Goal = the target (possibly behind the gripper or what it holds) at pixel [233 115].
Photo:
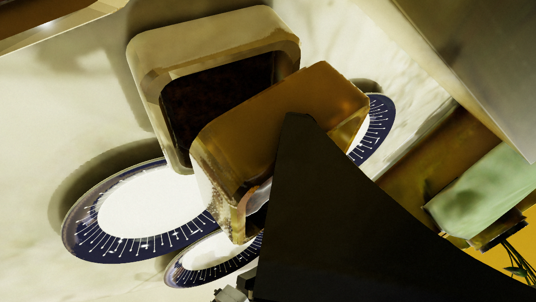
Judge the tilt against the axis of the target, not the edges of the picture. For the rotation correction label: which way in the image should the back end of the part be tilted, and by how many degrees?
Left, 11°

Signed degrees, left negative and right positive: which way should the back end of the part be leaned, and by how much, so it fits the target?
-11°

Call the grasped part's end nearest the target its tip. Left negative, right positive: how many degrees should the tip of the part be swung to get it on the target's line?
11°

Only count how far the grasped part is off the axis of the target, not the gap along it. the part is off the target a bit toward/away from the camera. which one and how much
away, 9.6 mm

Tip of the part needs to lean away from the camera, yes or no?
Yes

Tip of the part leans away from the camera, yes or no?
No

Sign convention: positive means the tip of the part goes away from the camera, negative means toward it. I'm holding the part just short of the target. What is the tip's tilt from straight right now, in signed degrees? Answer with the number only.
-11

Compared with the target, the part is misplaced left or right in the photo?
Right

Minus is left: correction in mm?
-6.6 mm

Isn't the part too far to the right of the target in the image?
Yes
